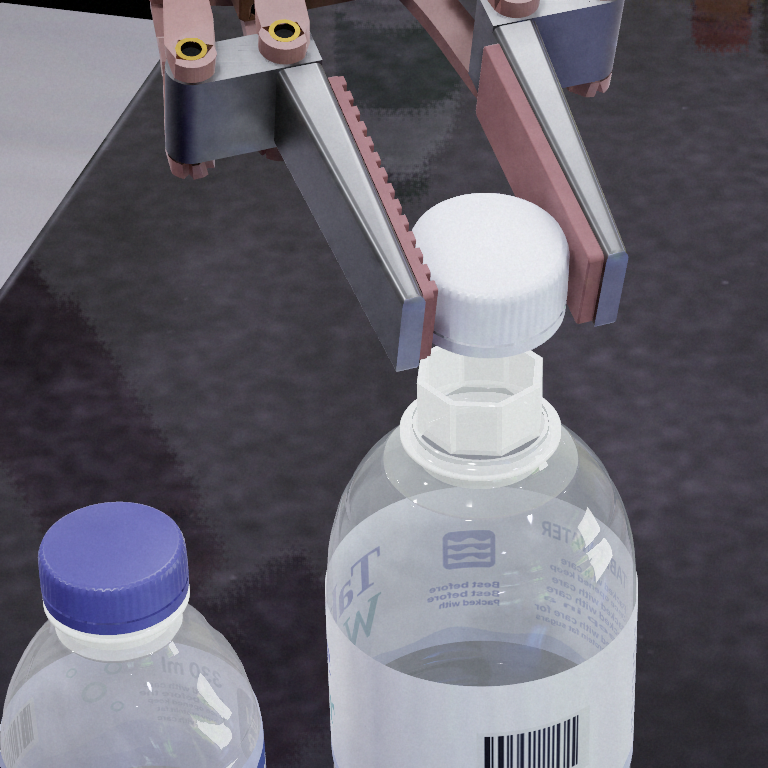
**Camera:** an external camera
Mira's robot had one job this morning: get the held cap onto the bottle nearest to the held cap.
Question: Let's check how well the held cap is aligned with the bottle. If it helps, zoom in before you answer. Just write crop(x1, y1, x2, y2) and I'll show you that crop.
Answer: crop(330, 160, 620, 450)
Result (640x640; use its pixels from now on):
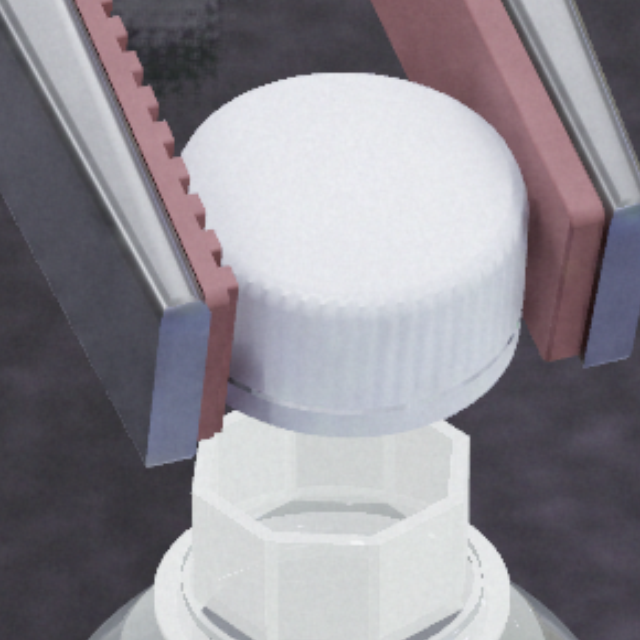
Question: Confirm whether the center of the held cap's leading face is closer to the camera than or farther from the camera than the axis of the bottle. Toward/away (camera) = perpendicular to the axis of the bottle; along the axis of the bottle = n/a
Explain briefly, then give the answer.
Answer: Leading end at (342, 313), bottle at (330, 463)
Gap along the axis ≈ 14.2 mm
Pushed straight on, it lands at (343, 449)
Its miss has a component of 13.8 px farther from the camera
Scale that way ≈ 6.69 px/mm
Offset = 13.8 / 6.69 = 2.1 mm
So: farther
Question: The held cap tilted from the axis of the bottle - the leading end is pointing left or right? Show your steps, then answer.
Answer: Leading end at (342, 313)
10 mm back along its center line: (347, 227)
If it were straight, that would be at (342, 214)
The difference has a component of 5.3 px right
At about 11.89 px/mm, that's 5.3 / 11.89 = 0.4 mm
Its top leans asin(0.4 / 10) = 2° that way, so its leading end points left
So: left
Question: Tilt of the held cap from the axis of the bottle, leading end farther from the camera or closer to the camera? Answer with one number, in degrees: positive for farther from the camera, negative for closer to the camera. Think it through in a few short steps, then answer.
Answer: If it were straight, the held cap would be seen about 56° from end-on
It's seen about 47° from end-on
Its top leans 56 - 47 = 9° closer to the camera, so its leading end points farther from the camera
So: +9
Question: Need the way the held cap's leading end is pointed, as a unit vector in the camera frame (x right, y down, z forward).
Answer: [-0.02, 0.71, 0.71]
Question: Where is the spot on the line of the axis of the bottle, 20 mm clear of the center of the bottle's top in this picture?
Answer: (329, 270)
